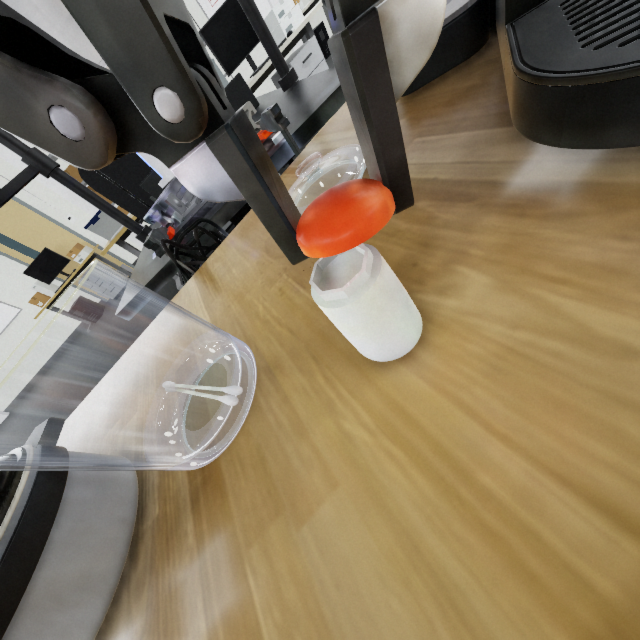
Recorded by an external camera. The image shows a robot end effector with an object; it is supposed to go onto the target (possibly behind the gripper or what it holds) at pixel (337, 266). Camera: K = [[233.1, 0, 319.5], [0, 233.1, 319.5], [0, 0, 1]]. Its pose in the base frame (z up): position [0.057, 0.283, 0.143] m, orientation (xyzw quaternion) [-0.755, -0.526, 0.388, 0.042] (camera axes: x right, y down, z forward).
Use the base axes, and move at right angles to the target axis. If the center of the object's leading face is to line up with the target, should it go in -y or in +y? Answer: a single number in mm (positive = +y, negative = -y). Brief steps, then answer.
Move right ≈ -9.0 mm, along [-0.16, 0.99, 0.00]
Move away from the camera ≈ 2.1 mm, along [-0.99, -0.16, 0.00]
y: -9.0 × 0.99 + 2.1 × -0.16 = -9.2 mm
So: -9.2

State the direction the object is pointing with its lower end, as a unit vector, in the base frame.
[0.17, -0.12, -0.98]

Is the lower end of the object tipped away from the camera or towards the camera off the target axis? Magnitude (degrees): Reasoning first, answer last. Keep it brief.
If it were straight, the object would be seen about 58° from end-on
It's seen about 68° from end-on
Its tail end leans 68 - 58 = 10° away from the camera, so its lower end points towards the camera
So: towards, 10°

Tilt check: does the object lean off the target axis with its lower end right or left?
left
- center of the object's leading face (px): (345, 227)
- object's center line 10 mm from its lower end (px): (331, 194)
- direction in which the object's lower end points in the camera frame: [0.45, 0.65, 0.61]
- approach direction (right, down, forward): [0.54, 0.47, 0.70]
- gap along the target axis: 11.4 mm
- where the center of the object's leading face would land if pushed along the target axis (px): (361, 253)
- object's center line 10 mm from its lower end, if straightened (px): (328, 199)
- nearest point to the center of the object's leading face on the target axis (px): (319, 243)
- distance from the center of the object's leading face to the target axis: 9.3 mm
